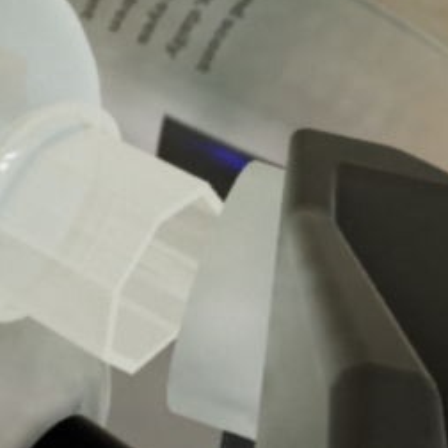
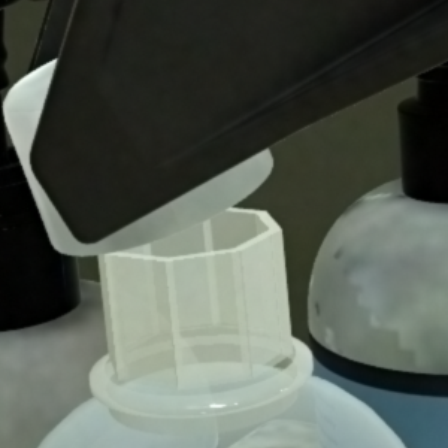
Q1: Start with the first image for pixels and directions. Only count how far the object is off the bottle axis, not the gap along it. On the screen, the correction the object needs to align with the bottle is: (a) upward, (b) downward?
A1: (b) downward
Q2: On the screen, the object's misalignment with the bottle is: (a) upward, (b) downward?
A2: (a) upward
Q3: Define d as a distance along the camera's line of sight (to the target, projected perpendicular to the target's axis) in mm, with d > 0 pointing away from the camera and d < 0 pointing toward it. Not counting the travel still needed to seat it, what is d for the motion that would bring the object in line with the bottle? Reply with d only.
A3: -1.9
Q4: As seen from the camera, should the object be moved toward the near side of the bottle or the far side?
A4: near
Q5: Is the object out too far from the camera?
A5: Yes
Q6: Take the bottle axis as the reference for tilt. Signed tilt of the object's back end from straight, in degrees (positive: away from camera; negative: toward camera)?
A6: +11.5°
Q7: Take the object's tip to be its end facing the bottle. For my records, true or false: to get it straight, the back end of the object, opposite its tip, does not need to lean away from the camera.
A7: True
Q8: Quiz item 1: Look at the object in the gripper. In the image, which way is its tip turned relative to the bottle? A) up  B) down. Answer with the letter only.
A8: B
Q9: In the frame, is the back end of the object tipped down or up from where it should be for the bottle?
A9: up
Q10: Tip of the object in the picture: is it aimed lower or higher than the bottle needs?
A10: lower
